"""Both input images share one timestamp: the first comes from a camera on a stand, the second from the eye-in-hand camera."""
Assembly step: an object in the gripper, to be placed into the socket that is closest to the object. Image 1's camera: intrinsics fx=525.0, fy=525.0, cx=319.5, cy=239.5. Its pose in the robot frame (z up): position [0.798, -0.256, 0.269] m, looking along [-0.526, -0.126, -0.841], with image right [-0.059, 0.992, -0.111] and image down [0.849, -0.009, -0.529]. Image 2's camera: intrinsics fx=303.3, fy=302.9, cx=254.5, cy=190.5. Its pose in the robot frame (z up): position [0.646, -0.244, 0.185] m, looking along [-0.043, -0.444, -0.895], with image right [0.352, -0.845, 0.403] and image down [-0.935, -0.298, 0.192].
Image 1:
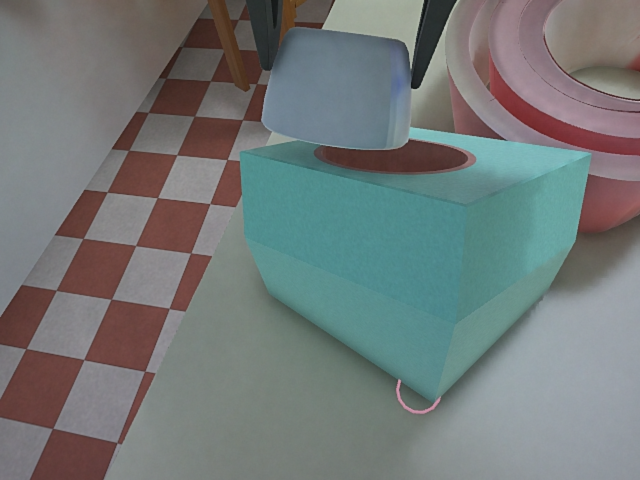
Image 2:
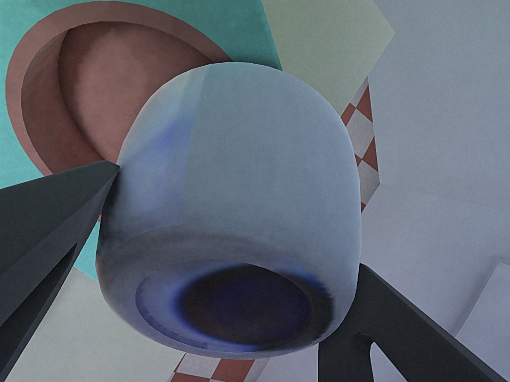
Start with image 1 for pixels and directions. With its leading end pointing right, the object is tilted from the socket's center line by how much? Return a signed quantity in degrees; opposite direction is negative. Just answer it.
-7
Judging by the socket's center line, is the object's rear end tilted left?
no
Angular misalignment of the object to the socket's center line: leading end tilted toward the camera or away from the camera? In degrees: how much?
toward, 1°
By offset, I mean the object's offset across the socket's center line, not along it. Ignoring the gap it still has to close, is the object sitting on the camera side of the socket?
Yes
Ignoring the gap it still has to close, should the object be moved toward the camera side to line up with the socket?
No
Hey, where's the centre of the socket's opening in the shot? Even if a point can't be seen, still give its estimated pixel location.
(393, 152)
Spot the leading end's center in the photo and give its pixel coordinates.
(335, 132)
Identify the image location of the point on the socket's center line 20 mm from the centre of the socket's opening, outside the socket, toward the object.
(395, 105)
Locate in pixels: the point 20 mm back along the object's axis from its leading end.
(341, 83)
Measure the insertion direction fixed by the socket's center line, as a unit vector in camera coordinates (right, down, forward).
[0.00, 0.93, 0.37]
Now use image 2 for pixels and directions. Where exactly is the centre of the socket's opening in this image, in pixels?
(143, 154)
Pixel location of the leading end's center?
(236, 184)
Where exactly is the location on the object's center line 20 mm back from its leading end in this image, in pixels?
(229, 240)
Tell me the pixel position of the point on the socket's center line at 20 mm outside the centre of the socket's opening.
(128, 204)
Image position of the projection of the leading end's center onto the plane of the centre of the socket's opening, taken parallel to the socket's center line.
(235, 162)
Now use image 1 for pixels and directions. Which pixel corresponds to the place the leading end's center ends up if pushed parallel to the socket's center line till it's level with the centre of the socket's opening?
(334, 156)
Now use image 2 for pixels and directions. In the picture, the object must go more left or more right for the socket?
More left
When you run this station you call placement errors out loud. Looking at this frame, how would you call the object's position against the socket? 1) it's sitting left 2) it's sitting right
2
